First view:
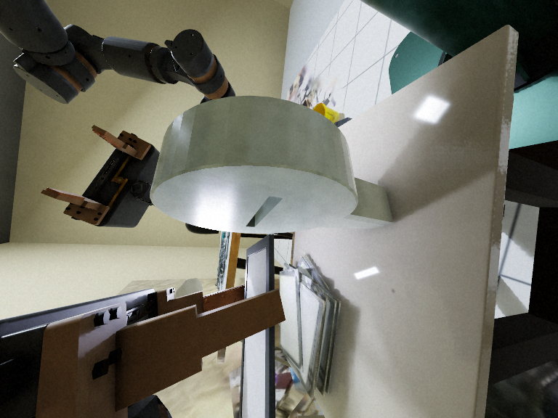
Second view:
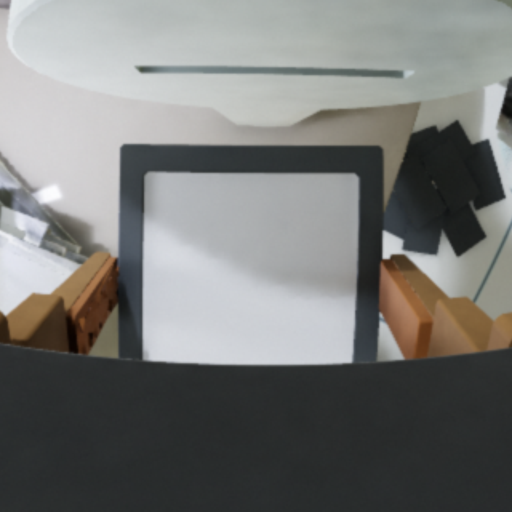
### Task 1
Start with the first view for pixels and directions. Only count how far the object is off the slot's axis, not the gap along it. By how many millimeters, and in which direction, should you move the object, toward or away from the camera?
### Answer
5.5 mm toward the camera

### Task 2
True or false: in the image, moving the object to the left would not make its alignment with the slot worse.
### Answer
False

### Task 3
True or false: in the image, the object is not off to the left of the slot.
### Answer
False

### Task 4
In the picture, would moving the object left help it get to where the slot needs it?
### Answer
No
